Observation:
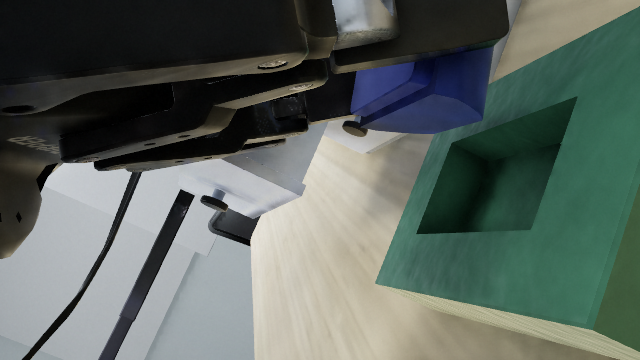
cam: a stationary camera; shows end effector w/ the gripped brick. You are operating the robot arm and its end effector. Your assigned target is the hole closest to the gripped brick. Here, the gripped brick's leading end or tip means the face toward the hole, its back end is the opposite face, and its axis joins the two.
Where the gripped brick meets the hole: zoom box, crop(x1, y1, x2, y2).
crop(300, 20, 640, 360)
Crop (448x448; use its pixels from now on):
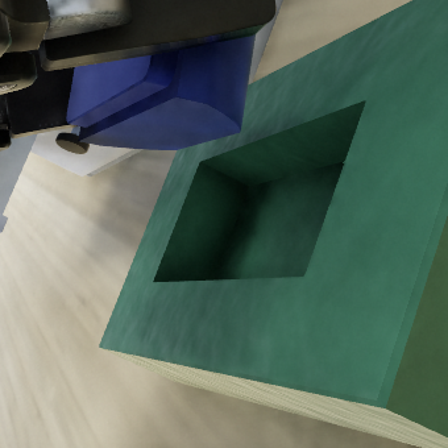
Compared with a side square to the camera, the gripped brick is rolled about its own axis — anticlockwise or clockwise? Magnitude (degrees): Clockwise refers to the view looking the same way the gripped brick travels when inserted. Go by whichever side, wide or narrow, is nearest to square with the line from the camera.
anticlockwise, 17°
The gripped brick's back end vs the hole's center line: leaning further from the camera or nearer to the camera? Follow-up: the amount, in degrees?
nearer, 5°
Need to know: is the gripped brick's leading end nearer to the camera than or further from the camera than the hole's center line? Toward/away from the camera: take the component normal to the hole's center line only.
further
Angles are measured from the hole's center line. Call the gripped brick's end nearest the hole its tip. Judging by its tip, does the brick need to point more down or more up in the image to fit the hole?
down
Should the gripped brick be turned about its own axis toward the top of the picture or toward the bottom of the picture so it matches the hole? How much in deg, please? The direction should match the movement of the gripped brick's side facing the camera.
up, 5°
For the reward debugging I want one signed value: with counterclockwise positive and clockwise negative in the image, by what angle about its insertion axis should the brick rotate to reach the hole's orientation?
5°
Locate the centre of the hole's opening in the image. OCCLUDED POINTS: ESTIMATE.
(240, 207)
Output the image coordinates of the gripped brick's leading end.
(217, 68)
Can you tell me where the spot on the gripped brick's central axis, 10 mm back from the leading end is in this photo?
(173, 58)
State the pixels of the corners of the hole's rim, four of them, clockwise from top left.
(199, 161), (366, 99), (304, 276), (152, 282)
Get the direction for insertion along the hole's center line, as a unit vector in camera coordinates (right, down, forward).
[0.89, 0.42, 0.16]
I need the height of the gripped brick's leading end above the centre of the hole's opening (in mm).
14.9 mm
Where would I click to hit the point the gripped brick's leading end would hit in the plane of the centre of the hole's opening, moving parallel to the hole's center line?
(276, 99)
